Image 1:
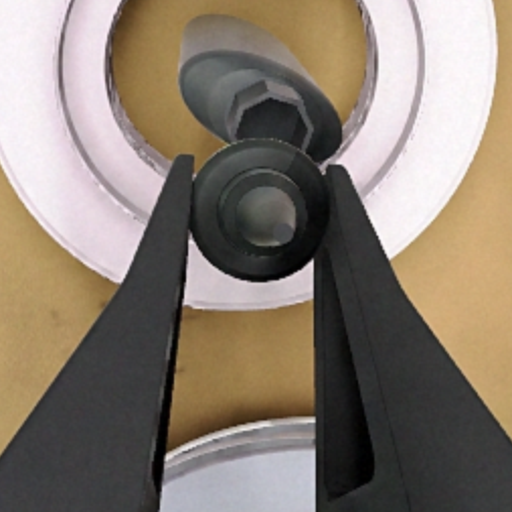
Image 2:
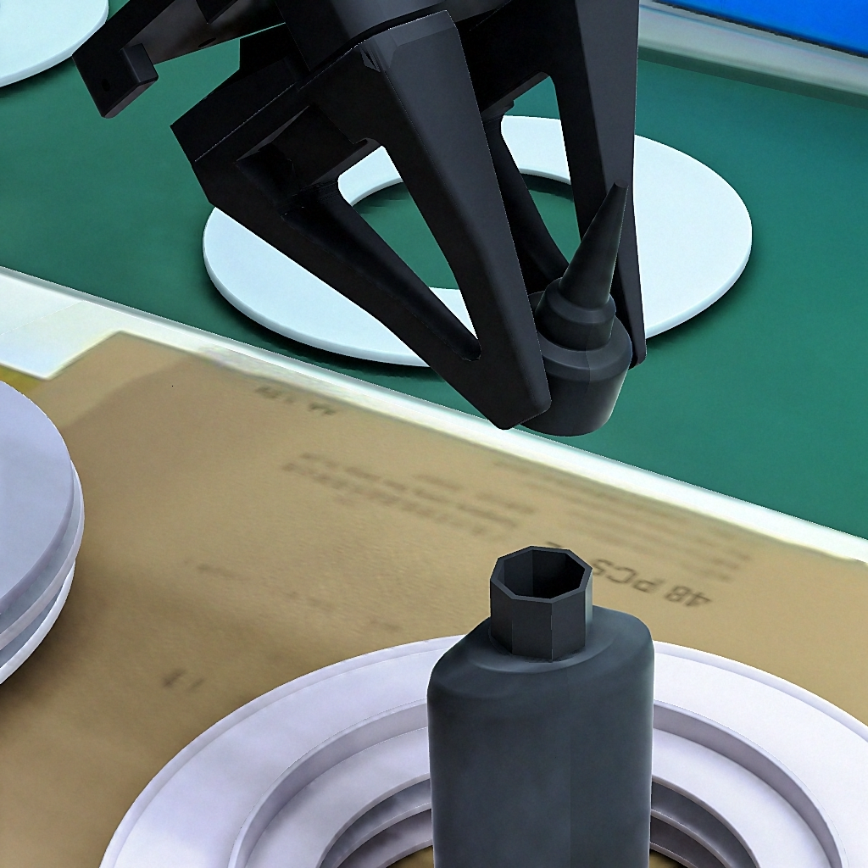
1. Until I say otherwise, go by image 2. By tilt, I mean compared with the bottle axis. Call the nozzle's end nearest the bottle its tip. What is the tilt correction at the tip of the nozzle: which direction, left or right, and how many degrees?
Right, 15°
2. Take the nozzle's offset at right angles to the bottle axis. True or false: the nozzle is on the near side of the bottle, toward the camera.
False
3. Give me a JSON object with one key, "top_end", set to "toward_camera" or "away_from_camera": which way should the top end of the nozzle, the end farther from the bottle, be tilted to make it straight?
{"top_end": "away_from_camera"}
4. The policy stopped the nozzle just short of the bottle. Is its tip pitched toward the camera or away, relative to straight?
Its tip is pitched away from the camera.
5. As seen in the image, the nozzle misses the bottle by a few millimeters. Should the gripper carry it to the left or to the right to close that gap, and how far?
To the left, 1.7 mm
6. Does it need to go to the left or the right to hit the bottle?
left
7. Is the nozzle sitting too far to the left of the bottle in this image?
No
